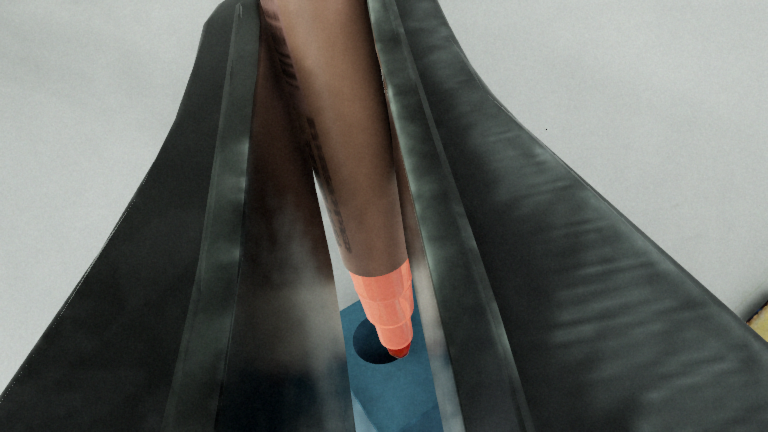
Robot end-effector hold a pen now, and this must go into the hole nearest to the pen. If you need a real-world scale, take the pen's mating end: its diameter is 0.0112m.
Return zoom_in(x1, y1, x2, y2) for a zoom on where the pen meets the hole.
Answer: zoom_in(270, 162, 540, 432)
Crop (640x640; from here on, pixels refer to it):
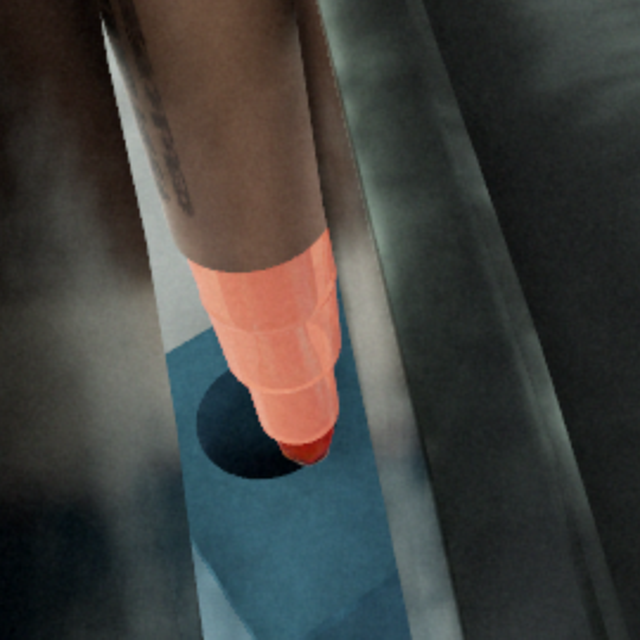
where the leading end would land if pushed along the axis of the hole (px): [317, 478]
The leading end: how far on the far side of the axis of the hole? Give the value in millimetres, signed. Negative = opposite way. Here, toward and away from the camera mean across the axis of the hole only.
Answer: -7.0
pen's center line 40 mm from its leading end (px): [215, 51]
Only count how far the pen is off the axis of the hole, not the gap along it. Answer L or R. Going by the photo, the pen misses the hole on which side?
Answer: R
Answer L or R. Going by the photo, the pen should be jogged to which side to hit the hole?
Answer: L
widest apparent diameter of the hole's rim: 143 px
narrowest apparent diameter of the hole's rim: 120 px
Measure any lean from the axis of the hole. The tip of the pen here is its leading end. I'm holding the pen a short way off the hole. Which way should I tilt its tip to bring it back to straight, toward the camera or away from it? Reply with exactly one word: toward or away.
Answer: away
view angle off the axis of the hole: 34.2°
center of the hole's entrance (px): [266, 415]
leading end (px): [312, 457]
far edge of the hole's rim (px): [251, 359]
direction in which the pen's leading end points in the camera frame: [0.16, 0.75, 0.64]
